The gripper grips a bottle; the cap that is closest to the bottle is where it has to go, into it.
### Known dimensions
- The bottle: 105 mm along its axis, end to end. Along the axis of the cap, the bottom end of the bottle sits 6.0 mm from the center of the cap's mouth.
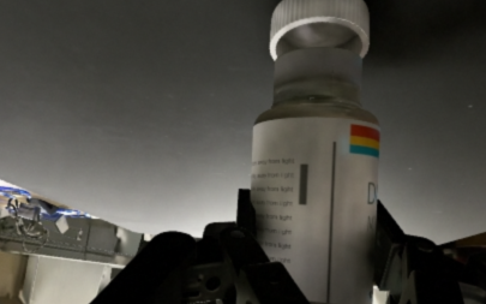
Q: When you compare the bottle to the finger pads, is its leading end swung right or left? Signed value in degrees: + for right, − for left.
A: -2
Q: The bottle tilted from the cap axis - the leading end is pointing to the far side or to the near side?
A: near side
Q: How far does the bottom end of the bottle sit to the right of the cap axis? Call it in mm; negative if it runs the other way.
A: 0.0
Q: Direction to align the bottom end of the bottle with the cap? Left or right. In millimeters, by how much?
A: 0.0 mm
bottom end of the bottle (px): (317, 63)
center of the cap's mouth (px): (317, 50)
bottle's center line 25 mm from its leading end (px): (315, 125)
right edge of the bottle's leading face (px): (362, 62)
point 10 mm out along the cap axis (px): (317, 72)
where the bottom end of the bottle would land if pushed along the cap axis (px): (318, 50)
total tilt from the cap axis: 13°
